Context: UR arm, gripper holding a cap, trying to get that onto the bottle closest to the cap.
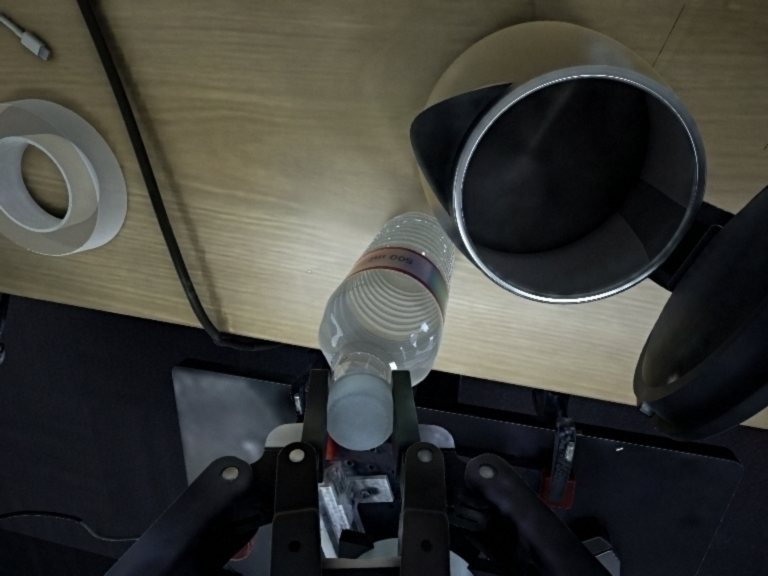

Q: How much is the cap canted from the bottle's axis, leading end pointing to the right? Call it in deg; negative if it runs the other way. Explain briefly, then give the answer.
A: Leading end at [360, 404]
10 mm back along its center line: [360, 417]
If it were straight, that would be at [354, 420]
The difference has a component of 4.6 px to the right
At about 2.67 px/mm, that's 4.6 / 2.67 = 1.7 mm
Its back end leans asin(1.7 / 10) = 10° that way, so its leading end points to the left
So: -10
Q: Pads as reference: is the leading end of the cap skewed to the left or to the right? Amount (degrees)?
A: 0 degrees
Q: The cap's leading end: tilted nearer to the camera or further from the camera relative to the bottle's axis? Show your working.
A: Leading end at [360, 404]
10 mm back along its center line: [360, 417]
If it were straight, that would be at [354, 420]
The difference has a component of 4.8 px nearer to the camera
At about 2.08 px/mm, that's 4.8 / 2.08 = 2.3 mm
Its back end leans asin(2.3 / 10) = 13° that way, so its leading end points further from the camera
So: further
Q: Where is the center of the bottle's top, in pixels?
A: [357, 387]
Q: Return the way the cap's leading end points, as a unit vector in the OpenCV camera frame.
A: [-0.05, -0.24, 0.97]
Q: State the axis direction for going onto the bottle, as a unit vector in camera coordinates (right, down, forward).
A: [0.19, -0.38, 0.90]
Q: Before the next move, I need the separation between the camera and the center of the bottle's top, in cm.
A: 19.3 cm
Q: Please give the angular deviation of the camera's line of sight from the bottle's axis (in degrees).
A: 38
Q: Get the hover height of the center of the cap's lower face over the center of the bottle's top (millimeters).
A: 10.3
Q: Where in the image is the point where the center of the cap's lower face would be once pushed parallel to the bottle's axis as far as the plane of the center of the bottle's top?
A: [366, 389]
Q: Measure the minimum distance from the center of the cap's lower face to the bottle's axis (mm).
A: 3.6
